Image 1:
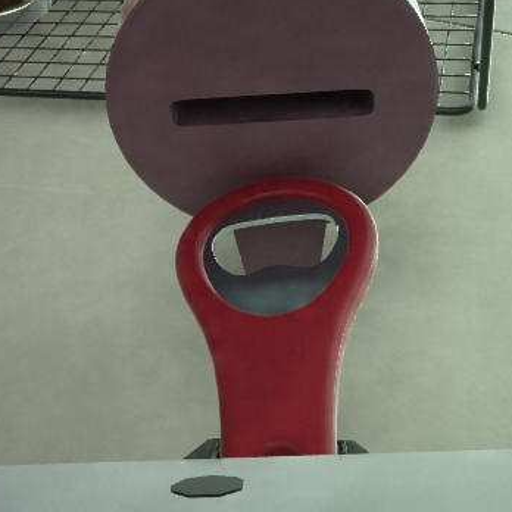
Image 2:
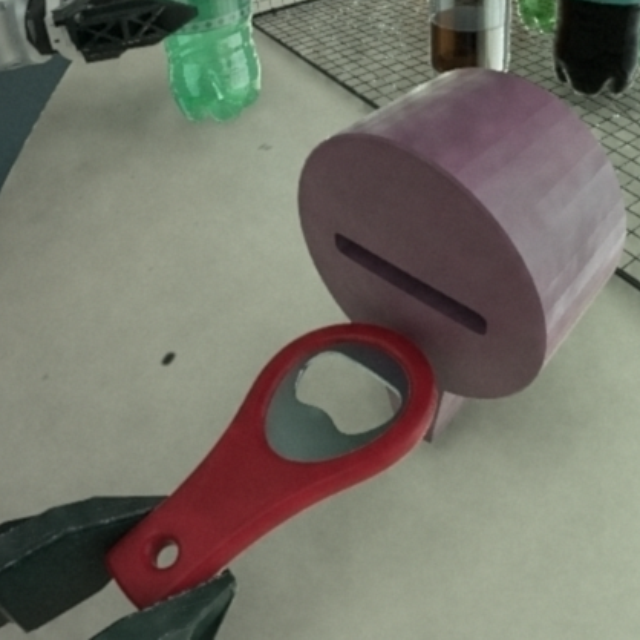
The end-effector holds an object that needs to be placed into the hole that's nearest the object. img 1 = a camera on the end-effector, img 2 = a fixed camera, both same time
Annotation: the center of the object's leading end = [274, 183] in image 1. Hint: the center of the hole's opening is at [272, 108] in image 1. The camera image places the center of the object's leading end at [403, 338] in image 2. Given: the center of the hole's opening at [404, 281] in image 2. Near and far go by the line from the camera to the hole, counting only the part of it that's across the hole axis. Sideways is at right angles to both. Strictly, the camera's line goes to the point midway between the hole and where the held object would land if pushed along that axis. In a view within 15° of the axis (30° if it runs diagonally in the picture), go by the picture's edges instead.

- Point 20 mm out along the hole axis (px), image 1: [274, 156]
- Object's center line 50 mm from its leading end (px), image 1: [276, 333]
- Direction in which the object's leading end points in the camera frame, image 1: [0.00, -0.68, 0.73]
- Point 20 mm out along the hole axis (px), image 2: [348, 330]
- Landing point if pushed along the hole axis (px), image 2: [405, 336]
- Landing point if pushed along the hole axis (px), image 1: [274, 181]
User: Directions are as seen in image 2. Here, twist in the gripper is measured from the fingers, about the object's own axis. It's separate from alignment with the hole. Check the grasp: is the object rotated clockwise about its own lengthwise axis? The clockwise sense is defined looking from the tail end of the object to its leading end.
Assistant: No
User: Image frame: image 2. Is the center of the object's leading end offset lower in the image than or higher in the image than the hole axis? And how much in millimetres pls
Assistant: Lower, 10 mm
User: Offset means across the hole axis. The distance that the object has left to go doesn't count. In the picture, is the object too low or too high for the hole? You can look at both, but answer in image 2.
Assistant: It's too low in the picture.
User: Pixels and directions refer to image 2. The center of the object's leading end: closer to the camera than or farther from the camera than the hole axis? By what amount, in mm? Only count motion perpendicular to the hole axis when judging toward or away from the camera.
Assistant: Farther, 19 mm
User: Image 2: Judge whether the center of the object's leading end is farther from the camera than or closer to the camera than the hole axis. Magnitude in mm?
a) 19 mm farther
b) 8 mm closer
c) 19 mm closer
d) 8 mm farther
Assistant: a
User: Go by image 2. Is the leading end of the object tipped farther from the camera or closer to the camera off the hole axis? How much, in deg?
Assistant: Closer, 1.8 degrees
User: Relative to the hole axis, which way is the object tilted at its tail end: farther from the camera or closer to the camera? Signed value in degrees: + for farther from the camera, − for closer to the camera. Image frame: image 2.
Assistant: 1.8
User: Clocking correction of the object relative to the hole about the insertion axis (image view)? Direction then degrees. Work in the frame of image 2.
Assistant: CW 6.3 deg
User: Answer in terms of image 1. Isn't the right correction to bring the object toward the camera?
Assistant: Yes
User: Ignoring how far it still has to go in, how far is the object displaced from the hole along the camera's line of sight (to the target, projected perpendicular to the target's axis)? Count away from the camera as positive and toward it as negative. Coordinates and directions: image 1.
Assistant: +22 mm
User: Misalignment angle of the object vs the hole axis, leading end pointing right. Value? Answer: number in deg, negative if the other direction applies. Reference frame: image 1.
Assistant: 1.0
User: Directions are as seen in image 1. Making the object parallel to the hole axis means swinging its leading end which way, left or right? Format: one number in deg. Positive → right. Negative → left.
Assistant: -1.0
